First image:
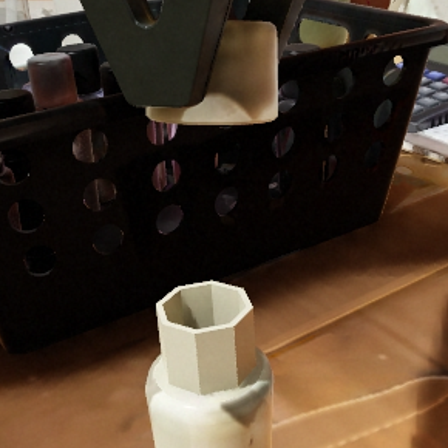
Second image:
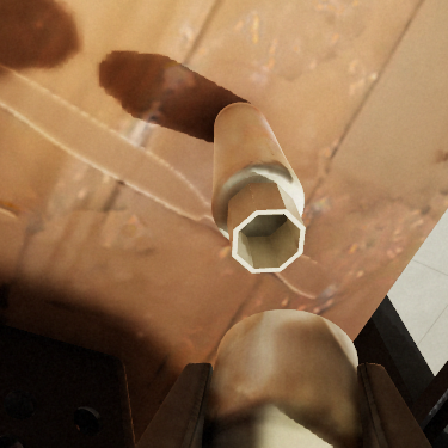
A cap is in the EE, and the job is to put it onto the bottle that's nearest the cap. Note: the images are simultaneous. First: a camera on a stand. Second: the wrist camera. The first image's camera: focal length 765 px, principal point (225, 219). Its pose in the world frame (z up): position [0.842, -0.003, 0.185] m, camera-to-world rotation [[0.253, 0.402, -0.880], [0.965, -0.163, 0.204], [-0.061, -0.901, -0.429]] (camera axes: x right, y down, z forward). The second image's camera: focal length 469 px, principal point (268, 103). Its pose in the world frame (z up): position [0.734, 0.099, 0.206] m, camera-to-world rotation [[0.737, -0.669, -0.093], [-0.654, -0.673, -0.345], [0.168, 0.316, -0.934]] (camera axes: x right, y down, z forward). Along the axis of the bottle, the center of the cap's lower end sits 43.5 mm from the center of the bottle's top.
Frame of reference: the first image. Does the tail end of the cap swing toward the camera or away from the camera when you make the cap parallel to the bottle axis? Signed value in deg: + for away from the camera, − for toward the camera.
-14

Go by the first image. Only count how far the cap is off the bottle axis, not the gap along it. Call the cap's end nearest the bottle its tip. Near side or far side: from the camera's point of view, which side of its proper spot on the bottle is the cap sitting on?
Far side

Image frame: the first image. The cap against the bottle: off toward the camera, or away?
away

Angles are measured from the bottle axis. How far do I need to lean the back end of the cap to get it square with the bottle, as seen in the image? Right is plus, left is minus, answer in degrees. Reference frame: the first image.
-4°

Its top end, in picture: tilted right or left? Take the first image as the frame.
right

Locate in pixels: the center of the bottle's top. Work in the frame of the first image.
(204, 305)

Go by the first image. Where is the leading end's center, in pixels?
(212, 120)

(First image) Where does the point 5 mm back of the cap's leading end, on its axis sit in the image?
(212, 95)

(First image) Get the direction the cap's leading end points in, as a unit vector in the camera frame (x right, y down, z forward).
[0.00, 0.98, 0.20]

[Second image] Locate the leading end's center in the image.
(286, 357)

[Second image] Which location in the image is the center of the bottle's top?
(268, 241)

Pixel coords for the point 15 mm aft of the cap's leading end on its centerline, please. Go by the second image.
(283, 435)

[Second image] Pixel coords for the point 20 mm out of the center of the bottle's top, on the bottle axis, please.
(282, 288)

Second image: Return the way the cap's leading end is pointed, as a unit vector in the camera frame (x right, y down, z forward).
[0.08, -0.37, 0.93]

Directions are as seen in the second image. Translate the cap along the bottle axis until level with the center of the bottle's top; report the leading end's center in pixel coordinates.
(255, 232)

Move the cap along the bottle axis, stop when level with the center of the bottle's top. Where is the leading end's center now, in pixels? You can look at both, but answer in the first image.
(225, 300)

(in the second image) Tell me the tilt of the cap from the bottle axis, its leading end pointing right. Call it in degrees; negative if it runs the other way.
15
